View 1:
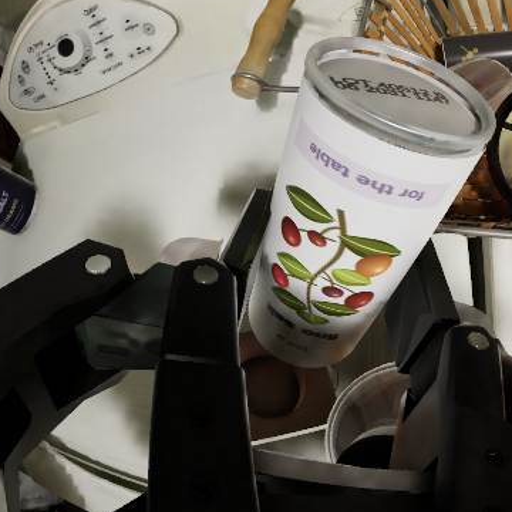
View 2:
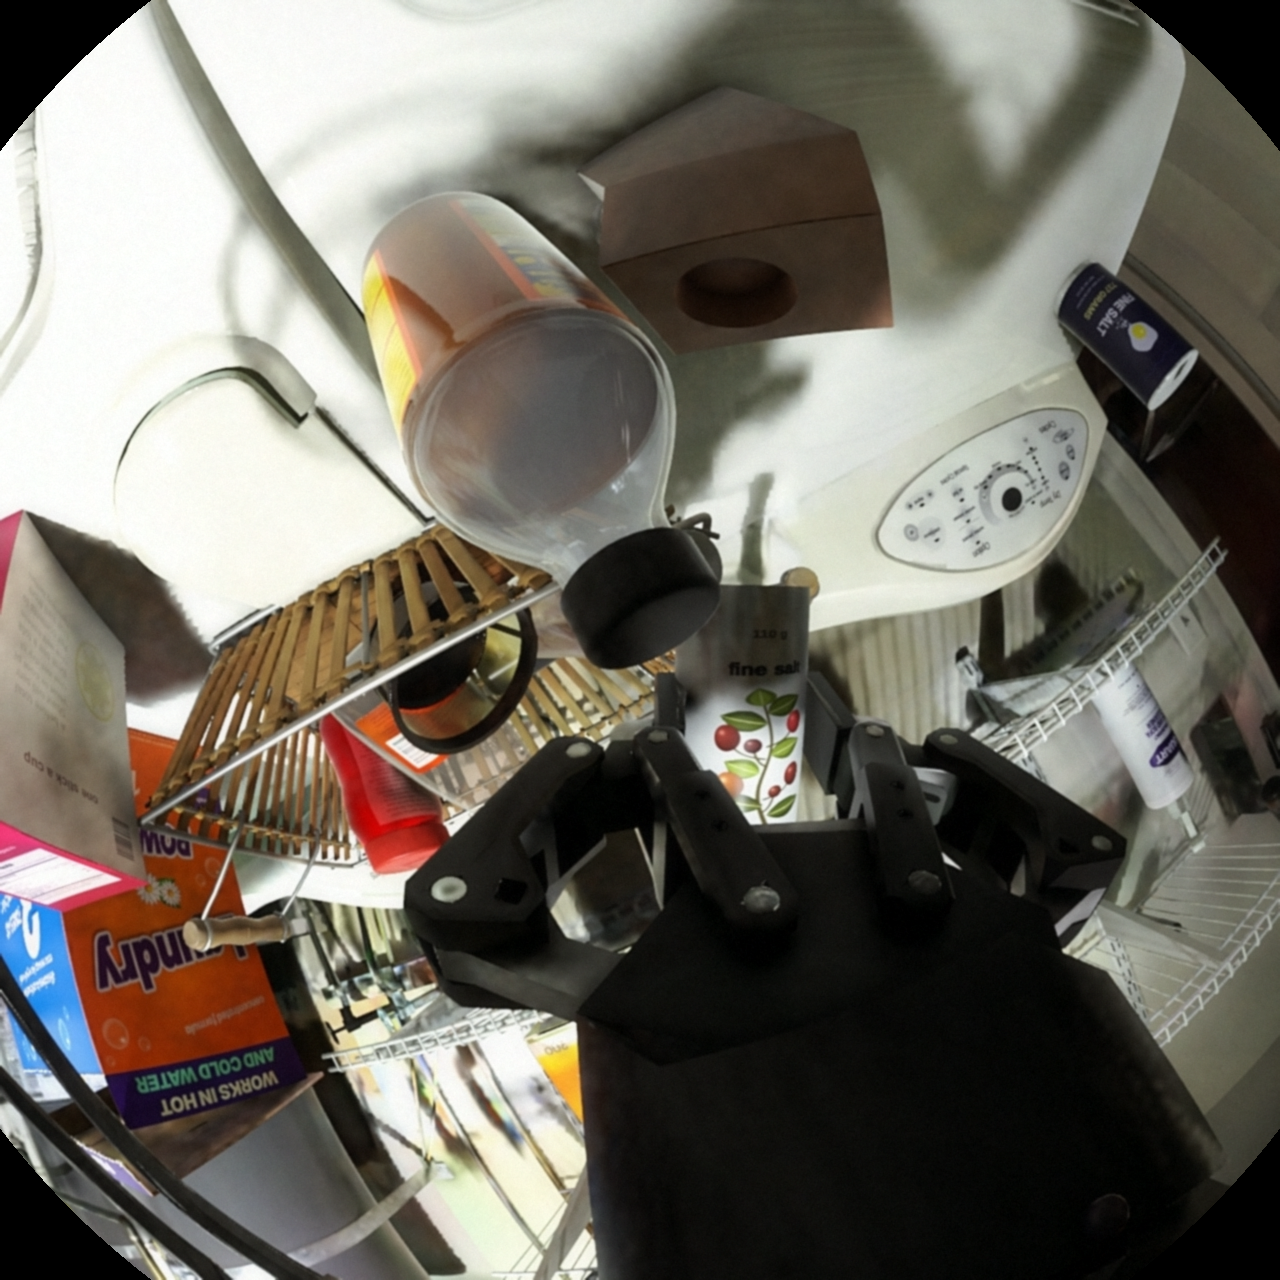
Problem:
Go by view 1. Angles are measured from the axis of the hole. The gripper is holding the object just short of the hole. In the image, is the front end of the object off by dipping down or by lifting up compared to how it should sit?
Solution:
down
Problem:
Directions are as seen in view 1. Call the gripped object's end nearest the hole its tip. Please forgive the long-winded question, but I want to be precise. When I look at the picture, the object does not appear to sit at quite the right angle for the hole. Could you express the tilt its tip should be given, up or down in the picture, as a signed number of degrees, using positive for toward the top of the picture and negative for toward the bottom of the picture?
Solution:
+7.4°
